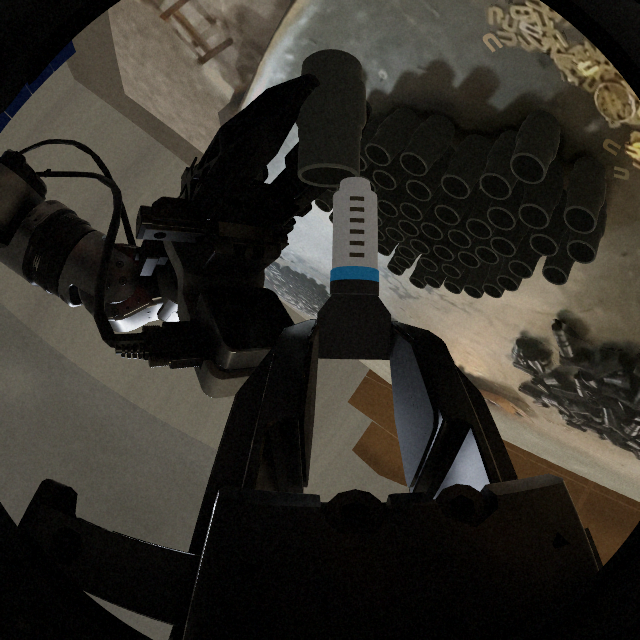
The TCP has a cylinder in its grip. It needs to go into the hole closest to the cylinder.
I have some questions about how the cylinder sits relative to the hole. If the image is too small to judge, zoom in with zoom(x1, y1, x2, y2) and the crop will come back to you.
zoom(260, 130, 490, 360)
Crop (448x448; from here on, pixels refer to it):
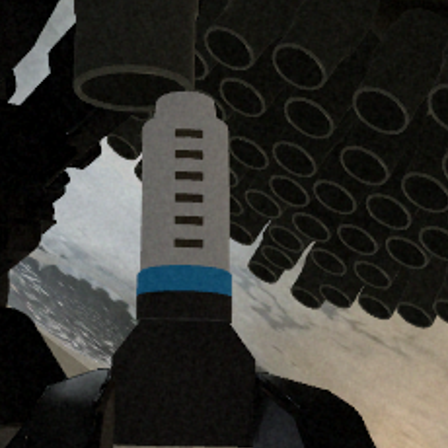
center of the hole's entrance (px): [133, 92]
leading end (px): [185, 103]
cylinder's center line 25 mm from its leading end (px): [185, 242]
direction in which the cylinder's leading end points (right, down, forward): [0.02, -1.00, 0.01]
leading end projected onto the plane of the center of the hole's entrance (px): [185, 93]
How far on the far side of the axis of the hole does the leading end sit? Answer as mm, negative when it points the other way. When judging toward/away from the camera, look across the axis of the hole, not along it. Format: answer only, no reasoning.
-0.3
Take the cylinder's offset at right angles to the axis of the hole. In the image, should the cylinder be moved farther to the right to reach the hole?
No
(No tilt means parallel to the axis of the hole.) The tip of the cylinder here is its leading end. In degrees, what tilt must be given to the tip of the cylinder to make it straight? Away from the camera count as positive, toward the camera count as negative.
-4°
